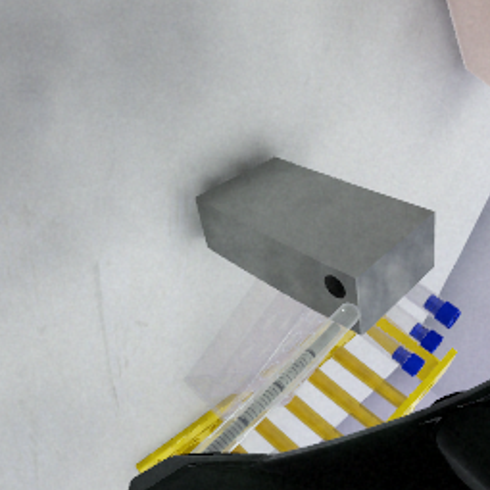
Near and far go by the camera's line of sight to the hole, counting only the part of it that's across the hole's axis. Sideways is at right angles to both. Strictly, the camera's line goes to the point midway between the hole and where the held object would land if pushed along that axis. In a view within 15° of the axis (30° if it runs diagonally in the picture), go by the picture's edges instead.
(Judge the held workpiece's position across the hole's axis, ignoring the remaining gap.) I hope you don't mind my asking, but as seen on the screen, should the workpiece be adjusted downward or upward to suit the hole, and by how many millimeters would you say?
Upward, 8 mm
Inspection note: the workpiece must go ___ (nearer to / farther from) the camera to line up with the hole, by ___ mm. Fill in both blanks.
Farther from, 7 mm
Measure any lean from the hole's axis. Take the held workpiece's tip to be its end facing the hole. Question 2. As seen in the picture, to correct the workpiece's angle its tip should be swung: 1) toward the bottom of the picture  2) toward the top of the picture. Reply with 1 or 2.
1
